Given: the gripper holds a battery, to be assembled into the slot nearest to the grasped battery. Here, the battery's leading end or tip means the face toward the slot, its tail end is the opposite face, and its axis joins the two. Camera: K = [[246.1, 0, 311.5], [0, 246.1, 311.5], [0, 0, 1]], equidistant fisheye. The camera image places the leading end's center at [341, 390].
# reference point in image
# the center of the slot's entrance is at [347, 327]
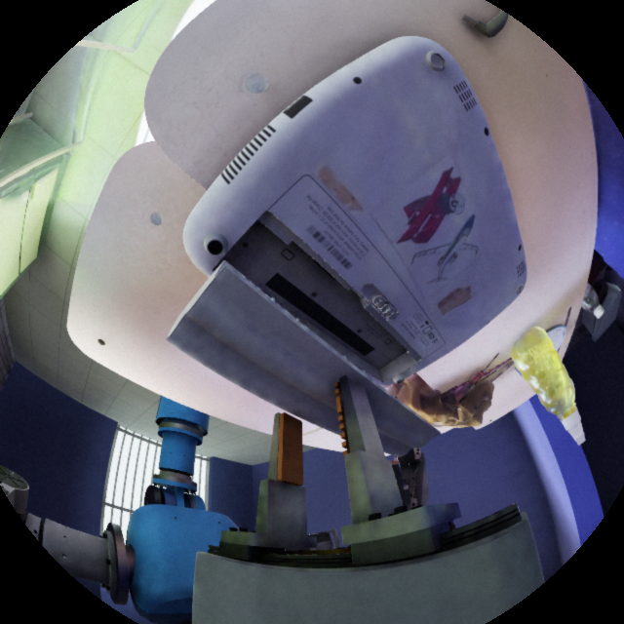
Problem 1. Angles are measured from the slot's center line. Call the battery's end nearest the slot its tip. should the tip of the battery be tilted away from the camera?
no
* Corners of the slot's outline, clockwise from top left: [267, 208], [423, 358], [383, 382], [211, 270]
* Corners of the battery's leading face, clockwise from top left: [225, 258], [426, 420], [388, 439], [178, 316]
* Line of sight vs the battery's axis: 54.3°
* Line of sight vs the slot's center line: 48.1°
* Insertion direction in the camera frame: [-0.11, -0.67, 0.73]
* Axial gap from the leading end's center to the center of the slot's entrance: 51 mm
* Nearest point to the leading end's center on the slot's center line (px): [364, 385]
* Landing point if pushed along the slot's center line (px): [329, 330]
